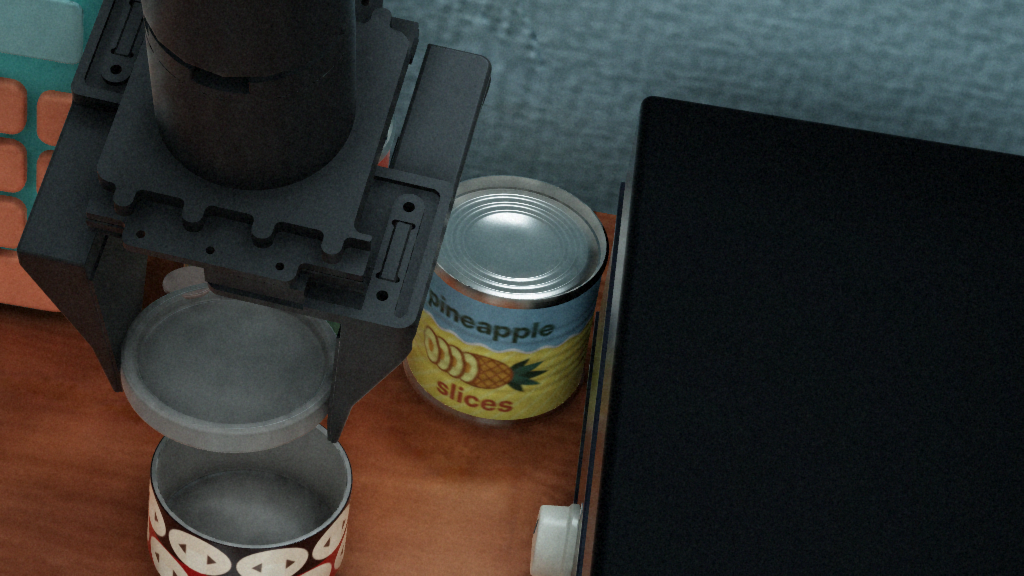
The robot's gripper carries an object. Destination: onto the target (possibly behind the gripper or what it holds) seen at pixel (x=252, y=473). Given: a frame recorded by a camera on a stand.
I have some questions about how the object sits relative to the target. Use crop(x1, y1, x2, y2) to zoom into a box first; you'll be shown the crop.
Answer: crop(40, 116, 500, 576)
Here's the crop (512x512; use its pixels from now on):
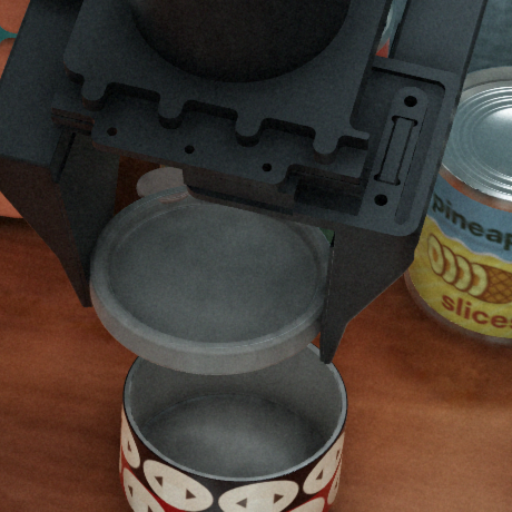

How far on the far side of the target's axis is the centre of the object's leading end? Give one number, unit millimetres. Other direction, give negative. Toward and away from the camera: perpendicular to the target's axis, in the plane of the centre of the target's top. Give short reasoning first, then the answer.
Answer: Bottom at x=212, y=288, target at x=235, y=397
Gap along the axis ≈ 31.7 mm
Pushed straight on, it lands at x=207, y=368
Its miss has a component of 26.8 px away from the camera
Scale that way ≈ 2.6 px/mm
Offset = 26.8 / 2.6 = 10.3 mm
Answer: 10.3

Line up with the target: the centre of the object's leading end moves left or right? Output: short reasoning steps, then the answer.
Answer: Bottom at x=212, y=288, target at x=235, y=397
Gap along the axis ≈ 31.7 mm
Pushed straight on, it lands at x=207, y=368
Its miss has a component of 31.2 px left
Scale that way ≈ 3.58 px/mm
Offset = 31.2 / 3.58 = 8.7 mm
Answer: Right

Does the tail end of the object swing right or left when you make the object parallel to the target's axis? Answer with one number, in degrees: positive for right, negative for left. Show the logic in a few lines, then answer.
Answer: Bottom at x=212, y=288
10 mm back along its center line: x=214, y=262
If it were straight, that would be at x=214, y=262
The difference has a component of 0.5 px left
At about 3.69 px/mm, that's 0.5 / 3.69 = 0.1 mm
Its tail end leans asin(0.1 / 10) = 1° that way, so its bottom points right
Answer: 1

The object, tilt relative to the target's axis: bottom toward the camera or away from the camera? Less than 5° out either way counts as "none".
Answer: none
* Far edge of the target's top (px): x=241, y=317
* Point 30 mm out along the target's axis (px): x=242, y=322
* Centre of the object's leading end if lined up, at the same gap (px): x=242, y=317
